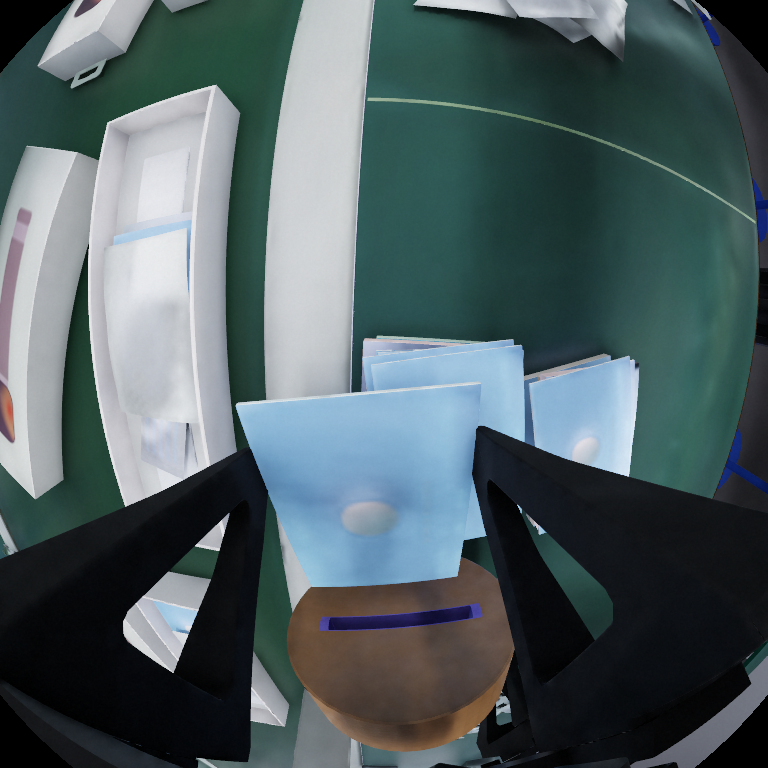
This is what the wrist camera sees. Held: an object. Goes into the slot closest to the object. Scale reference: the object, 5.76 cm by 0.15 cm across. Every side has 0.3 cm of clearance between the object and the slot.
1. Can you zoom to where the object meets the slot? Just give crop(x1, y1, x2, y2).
crop(210, 320, 630, 740)
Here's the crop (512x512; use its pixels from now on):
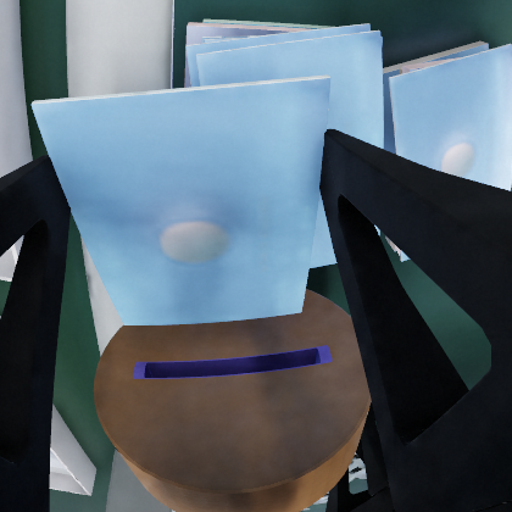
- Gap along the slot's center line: 2.72 cm
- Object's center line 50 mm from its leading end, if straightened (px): x=189, y=191
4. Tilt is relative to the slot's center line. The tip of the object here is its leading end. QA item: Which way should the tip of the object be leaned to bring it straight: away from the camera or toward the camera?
The tip should be leaned 15° toward the camera.
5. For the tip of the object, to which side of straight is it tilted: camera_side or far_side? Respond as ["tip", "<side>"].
["tip", "far_side"]
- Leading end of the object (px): x=212, y=321
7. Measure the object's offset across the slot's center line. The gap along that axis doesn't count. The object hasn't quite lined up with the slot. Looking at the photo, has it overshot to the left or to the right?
It has overshot to the left.
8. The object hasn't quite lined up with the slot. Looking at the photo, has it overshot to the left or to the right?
It has overshot to the left.
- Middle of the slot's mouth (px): x=231, y=366
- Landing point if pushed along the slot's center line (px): x=221, y=367
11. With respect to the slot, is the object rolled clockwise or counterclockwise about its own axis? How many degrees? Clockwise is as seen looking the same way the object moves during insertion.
Counterclockwise, 1°
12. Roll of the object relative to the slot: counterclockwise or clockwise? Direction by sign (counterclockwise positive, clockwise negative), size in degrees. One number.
+1
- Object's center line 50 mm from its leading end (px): x=196, y=222
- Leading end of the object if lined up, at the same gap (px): x=224, y=319
